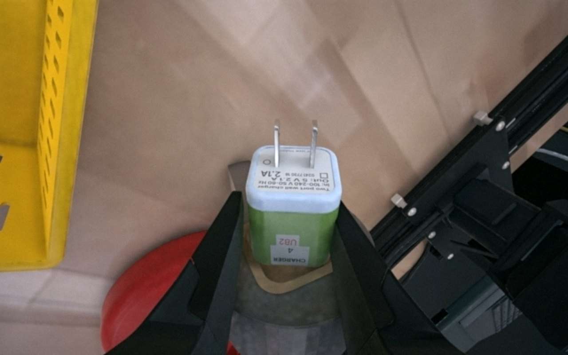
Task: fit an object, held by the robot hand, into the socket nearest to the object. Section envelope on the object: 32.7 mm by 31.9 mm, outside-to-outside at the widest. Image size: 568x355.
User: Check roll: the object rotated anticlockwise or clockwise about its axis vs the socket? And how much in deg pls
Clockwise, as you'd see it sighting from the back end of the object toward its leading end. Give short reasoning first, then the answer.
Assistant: Across its leading end, its midline runs from (256, 235) to (327, 239)
Matched to the socket, that would run from (258, 250) to (321, 225)
So it's rolled about 29° clockwise
Answer: Clockwise, 29°
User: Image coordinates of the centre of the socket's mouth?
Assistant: (291, 242)
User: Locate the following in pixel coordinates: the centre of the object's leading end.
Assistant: (291, 237)
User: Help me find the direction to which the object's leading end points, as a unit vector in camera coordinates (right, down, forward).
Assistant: [-0.01, 0.78, 0.63]
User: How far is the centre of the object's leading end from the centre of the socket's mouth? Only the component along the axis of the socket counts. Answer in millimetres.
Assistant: 3.6 mm
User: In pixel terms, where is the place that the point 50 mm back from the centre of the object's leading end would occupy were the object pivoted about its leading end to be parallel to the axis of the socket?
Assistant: (293, 139)
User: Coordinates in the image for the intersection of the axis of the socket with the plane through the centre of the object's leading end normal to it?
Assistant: (291, 237)
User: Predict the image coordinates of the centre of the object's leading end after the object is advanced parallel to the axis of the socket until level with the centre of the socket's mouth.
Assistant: (291, 242)
